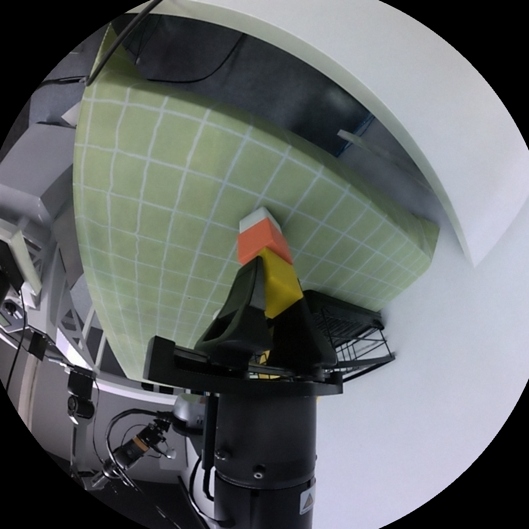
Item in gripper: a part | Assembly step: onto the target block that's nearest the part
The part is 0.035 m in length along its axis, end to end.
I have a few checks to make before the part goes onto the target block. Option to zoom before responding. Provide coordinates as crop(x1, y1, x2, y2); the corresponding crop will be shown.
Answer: crop(190, 210, 310, 330)
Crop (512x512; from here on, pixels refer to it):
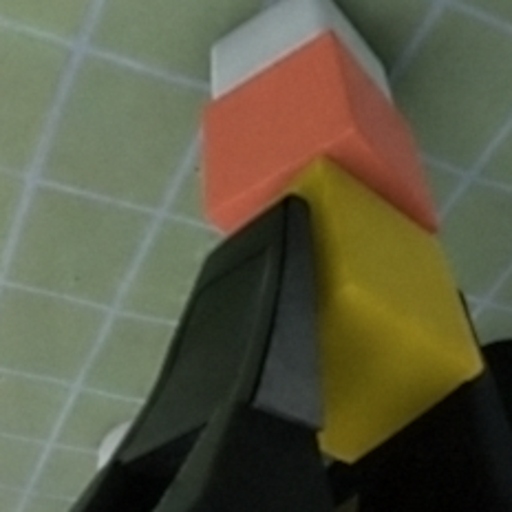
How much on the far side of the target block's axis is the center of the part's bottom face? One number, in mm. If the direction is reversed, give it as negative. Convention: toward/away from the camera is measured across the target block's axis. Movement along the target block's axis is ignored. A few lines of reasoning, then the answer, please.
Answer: Leading end at (323, 252), target block at (326, 225)
Gap along the axis ≈ 3.3 mm
Pushed straight on, it lands at (321, 240)
Its miss has a component of 13.3 px away from the camera
Scale that way ≈ 3.46 px/mm
Offset = 13.3 / 3.46 = 3.8 mm
Answer: 3.8
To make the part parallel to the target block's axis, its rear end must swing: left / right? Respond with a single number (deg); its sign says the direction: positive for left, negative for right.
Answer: 1
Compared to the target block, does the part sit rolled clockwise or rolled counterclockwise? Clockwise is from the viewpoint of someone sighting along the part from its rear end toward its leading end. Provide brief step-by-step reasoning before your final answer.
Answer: Across its leading end, its midline runs from (267, 300) to (384, 199)
Matched to the target block, that would run from (255, 292) to (395, 209)
So it's rolled about 12° counterclockwise
Answer: counterclockwise
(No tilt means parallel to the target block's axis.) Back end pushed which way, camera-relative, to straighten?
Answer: Away from the camera.
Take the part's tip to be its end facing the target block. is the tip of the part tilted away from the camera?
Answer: yes
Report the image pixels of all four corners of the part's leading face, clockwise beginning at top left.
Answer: (202, 262), (320, 152), (441, 241), (326, 335)
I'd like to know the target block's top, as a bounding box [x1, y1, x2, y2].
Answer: [201, 127, 444, 306]
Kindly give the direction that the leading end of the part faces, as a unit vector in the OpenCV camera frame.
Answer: [-0.13, -0.63, 0.76]
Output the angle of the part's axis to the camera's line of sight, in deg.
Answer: 42
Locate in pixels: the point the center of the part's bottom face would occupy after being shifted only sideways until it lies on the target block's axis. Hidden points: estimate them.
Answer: (329, 237)
